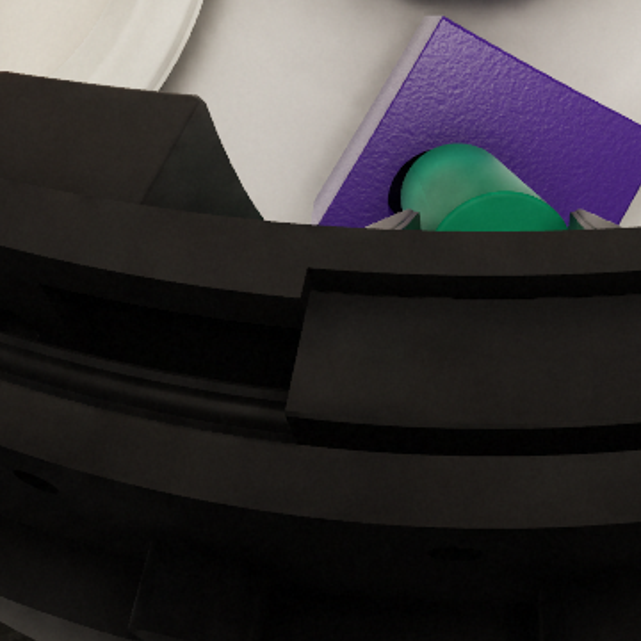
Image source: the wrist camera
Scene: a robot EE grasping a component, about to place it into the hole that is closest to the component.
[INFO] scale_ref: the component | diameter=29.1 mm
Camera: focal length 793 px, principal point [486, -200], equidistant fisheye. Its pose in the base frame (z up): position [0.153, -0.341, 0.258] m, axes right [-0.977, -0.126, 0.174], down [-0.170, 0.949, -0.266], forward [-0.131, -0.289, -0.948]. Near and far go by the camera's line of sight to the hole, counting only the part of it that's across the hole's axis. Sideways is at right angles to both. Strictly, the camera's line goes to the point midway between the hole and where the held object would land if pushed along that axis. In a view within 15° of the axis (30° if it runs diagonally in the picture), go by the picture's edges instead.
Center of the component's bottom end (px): [455, 195]
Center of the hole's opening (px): [444, 201]
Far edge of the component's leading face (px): [482, 239]
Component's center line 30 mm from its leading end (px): [475, 225]
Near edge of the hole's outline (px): [416, 154]
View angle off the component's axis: 16 degrees
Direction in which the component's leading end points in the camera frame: [-0.18, 0.26, 0.95]
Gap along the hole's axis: 1.2 mm
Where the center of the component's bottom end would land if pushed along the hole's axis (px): [455, 194]
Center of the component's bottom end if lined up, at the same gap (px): [445, 202]

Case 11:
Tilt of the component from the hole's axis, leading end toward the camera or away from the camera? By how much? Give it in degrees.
Toward, 1 degree

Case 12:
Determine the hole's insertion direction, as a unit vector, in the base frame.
[0.00, 0.00, -1.00]

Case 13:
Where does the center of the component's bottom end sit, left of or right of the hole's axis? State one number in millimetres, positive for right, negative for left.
3.4

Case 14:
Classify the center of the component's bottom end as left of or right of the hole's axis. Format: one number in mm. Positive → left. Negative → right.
-3.4

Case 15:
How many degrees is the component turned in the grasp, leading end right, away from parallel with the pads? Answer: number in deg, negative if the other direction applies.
-11

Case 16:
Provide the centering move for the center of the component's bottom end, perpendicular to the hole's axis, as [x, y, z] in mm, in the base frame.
[2.6, 2.2, 0.0]

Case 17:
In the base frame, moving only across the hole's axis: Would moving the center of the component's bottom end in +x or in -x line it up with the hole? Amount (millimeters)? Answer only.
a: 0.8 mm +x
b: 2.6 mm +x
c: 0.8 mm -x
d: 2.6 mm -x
b
